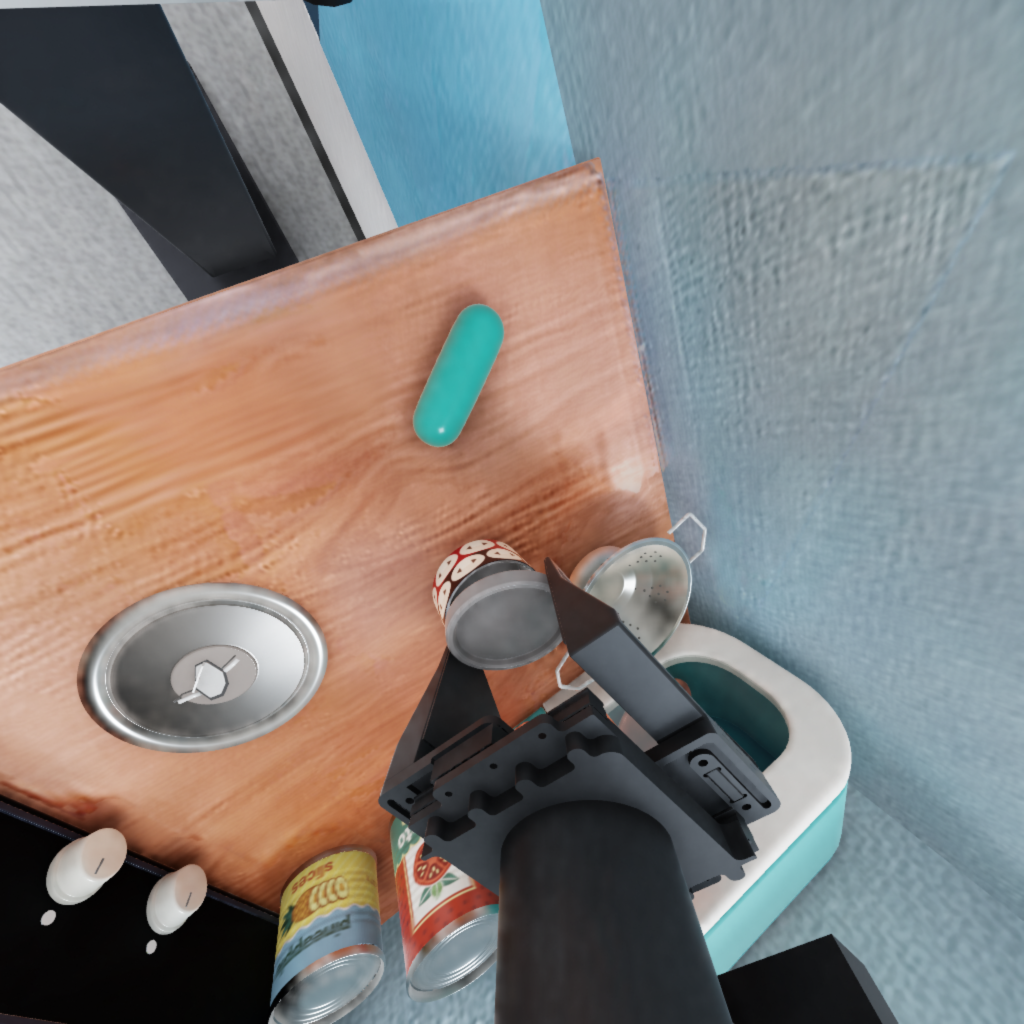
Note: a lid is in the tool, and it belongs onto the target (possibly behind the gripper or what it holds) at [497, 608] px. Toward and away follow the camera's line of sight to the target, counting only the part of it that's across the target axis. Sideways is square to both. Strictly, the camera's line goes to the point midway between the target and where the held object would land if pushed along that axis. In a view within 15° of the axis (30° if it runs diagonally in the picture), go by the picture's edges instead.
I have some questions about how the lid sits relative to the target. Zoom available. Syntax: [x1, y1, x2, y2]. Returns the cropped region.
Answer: [380, 470, 650, 740]
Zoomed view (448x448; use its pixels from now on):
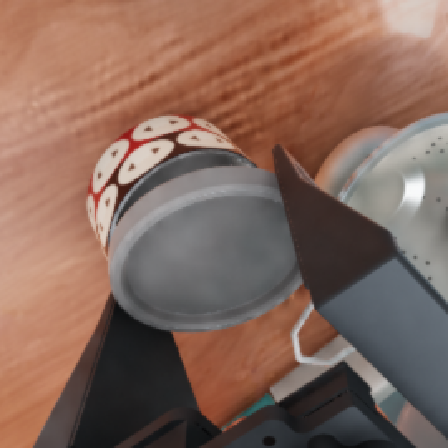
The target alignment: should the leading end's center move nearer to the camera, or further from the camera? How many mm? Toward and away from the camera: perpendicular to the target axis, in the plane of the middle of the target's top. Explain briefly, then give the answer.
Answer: Leading end at [212, 243], target at [194, 229]
Gap along the axis ≈ 19.3 mm
Pushed straight on, it lands at [190, 212]
Its miss has a component of 15.9 px nearer to the camera
Scale that way ≈ 2.24 px/mm
Offset = 15.9 / 2.24 = 7.1 mm
Answer: further, 7.1 mm
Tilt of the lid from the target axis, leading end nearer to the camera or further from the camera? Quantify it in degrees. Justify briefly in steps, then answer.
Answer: Leading end at [212, 243]
10 mm back along its center line: [219, 268]
If it were straight, that would be at [226, 261]
The difference has a component of 2.8 px further from the camera
At about 2.42 px/mm, that's 2.8 / 2.42 = 1.2 mm
Its rear end leans asin(1.2 / 10) = 7° that way, so its leading end points nearer to the camera
Answer: nearer, 7 deg
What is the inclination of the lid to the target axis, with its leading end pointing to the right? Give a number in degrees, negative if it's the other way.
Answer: 16
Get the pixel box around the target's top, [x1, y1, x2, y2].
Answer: [107, 147, 272, 305]
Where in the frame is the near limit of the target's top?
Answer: [150, 168]
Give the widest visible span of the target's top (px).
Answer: 182 px
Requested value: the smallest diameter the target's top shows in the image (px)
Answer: 139 px
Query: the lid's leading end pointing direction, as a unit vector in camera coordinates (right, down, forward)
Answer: [-0.21, -0.54, 0.81]
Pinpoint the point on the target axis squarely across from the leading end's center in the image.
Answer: [216, 261]
